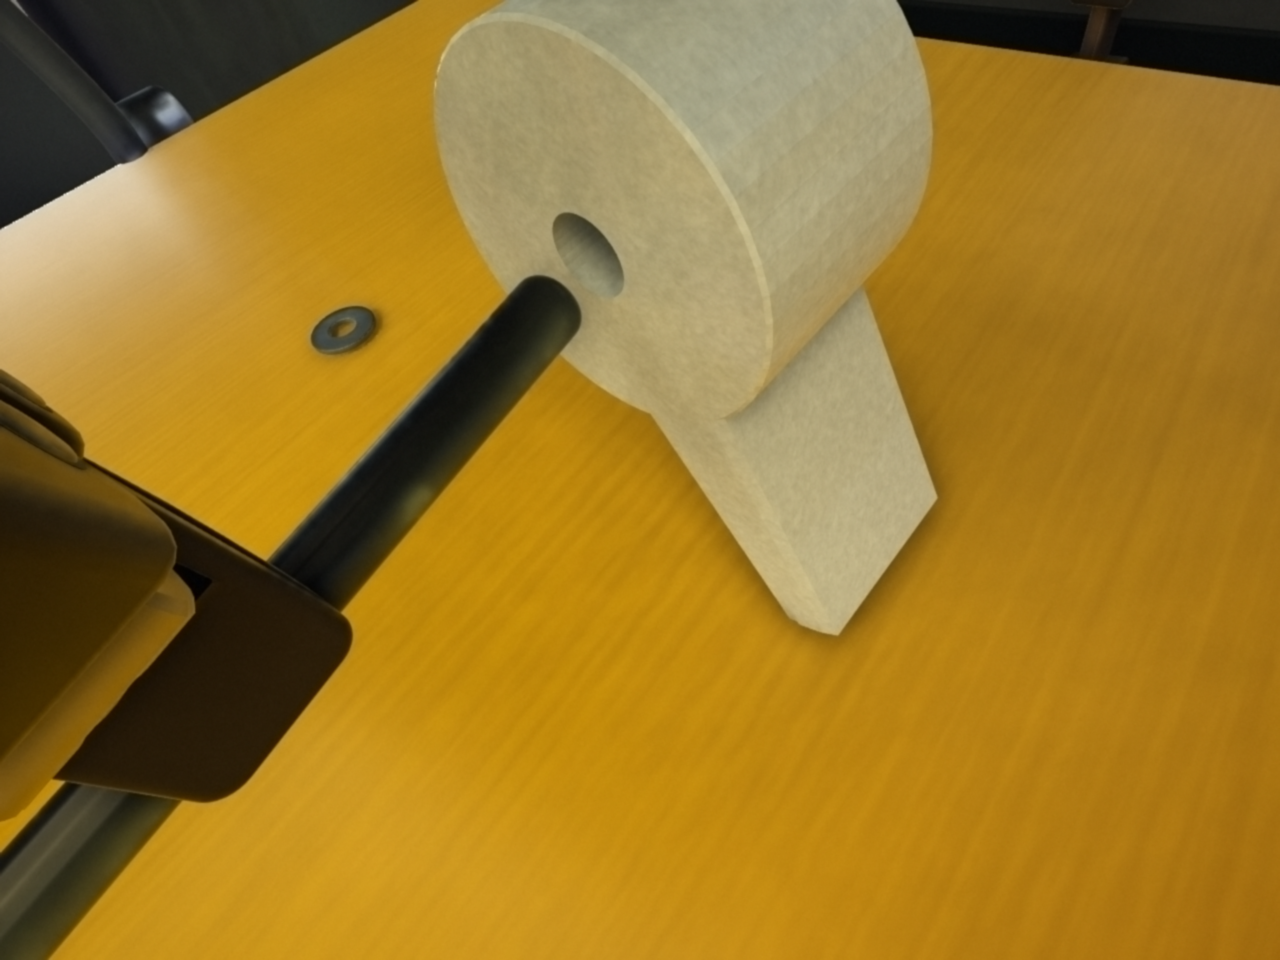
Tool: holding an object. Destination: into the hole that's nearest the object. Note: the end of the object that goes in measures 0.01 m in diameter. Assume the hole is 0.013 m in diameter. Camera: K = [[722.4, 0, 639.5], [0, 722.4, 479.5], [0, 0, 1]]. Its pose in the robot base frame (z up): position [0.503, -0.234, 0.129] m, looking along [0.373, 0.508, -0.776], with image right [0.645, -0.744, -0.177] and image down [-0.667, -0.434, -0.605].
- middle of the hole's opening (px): (587, 256)
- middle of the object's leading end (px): (560, 294)
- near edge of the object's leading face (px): (573, 284)
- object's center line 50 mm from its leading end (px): (298, 593)
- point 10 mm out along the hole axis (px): (536, 299)
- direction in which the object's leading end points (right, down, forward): [0.56, -0.76, 0.33]
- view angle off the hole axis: 60 degrees
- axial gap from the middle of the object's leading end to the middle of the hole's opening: 5.5 mm
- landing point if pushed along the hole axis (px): (587, 271)

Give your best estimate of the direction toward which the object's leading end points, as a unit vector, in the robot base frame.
[0.99, 0.08, 0.11]

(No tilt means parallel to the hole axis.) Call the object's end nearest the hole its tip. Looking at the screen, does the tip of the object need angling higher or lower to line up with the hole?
Lower

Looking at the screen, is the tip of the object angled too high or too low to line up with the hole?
Too high

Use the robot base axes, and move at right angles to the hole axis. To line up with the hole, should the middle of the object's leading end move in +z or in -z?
+z

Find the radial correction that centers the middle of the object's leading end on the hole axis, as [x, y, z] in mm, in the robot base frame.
[0.0, -0.9, 2.8]

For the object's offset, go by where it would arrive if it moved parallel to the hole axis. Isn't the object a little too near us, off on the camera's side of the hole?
No

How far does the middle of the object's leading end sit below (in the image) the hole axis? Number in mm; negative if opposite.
1.5

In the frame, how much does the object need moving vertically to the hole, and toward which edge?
1.5 mm, toward the top edge
